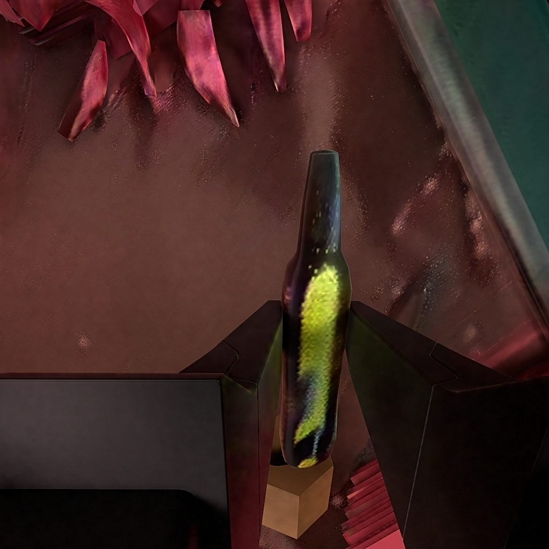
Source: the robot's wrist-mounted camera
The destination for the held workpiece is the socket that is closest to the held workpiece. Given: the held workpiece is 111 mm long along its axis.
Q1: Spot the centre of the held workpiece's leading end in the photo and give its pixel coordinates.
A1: (305, 461)
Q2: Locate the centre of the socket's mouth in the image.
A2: (289, 450)
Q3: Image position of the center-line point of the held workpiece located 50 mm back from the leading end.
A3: (312, 359)
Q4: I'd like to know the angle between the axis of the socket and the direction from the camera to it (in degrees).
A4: 31°
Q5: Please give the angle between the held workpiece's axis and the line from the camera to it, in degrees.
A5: 34°
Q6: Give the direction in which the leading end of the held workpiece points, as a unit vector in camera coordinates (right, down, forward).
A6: [0.00, 0.87, 0.50]
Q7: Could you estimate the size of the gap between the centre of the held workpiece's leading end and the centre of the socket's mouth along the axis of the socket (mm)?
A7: 16.8 mm
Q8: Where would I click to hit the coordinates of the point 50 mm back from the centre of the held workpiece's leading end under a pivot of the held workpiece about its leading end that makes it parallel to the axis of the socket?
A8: (312, 368)
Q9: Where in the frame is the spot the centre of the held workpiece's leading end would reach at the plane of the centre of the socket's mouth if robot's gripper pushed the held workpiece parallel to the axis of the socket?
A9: (304, 485)
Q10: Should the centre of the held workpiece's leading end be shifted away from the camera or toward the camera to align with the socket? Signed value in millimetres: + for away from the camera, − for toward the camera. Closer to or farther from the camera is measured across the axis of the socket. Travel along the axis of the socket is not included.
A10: 13.9
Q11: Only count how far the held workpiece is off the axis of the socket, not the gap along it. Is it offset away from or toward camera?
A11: Toward
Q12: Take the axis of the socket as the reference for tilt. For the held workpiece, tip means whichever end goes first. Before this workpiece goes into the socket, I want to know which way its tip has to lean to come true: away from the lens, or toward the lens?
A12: Away from the lens
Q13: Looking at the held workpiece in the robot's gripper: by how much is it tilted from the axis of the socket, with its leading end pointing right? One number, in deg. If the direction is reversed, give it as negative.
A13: 0
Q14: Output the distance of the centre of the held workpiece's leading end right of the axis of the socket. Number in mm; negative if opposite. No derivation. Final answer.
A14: 6.6
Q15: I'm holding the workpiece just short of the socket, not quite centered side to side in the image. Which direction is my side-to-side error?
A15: Rightward.
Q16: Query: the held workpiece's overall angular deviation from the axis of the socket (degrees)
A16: 4°
